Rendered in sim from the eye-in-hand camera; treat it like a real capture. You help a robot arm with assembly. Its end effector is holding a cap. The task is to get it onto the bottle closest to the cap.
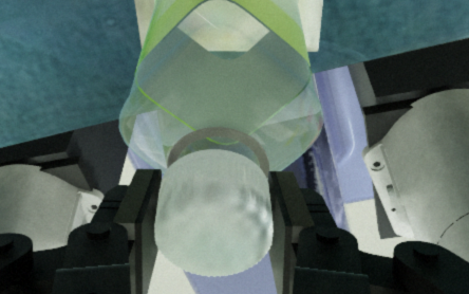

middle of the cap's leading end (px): (214, 192)
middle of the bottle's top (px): (218, 169)
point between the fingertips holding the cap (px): (214, 210)
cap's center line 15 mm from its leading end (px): (213, 231)
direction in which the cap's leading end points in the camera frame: [0.01, -0.50, 0.86]
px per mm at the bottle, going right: 3.2
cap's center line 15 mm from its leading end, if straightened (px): (212, 233)
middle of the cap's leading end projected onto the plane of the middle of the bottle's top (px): (216, 165)

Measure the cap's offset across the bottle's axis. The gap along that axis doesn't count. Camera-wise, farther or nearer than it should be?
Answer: Nearer

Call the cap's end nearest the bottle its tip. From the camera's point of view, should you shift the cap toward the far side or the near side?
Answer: The far side

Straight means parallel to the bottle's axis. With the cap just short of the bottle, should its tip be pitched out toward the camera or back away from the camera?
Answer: Out toward the camera
